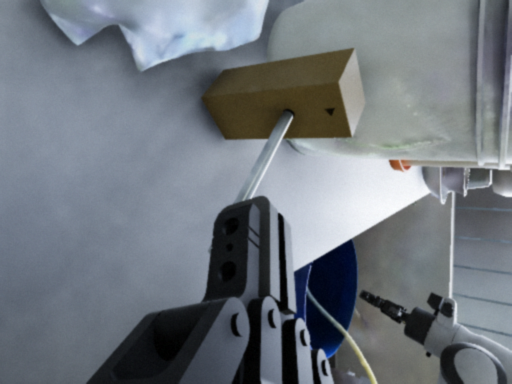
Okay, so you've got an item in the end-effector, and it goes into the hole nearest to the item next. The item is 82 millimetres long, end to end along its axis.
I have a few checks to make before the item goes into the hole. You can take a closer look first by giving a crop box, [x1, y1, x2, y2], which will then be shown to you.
[240, 90, 340, 190]
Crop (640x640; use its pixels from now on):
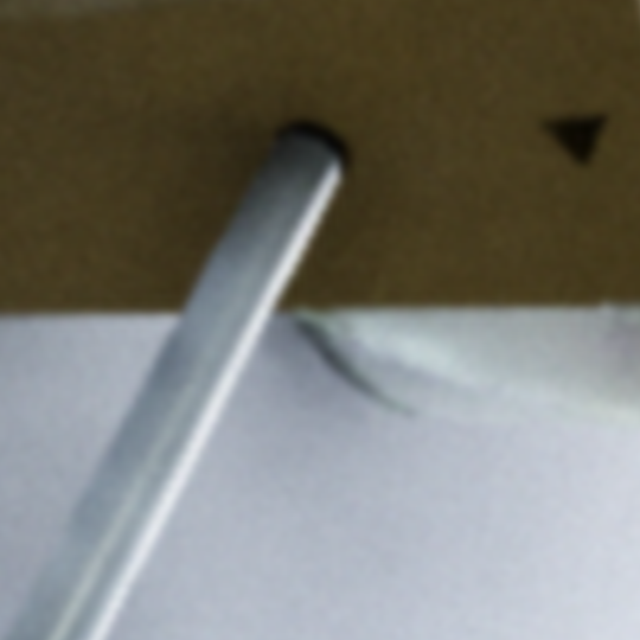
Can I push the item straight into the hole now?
Yes. It's lined up and straight, so slide it straight in.
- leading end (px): [304, 162]
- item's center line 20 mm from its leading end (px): [213, 334]
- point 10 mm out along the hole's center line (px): [265, 234]
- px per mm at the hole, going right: 12.6
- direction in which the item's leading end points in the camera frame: [0.39, -0.76, 0.52]
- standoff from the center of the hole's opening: 1 mm
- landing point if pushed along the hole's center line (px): [308, 155]
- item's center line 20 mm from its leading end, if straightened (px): [208, 333]
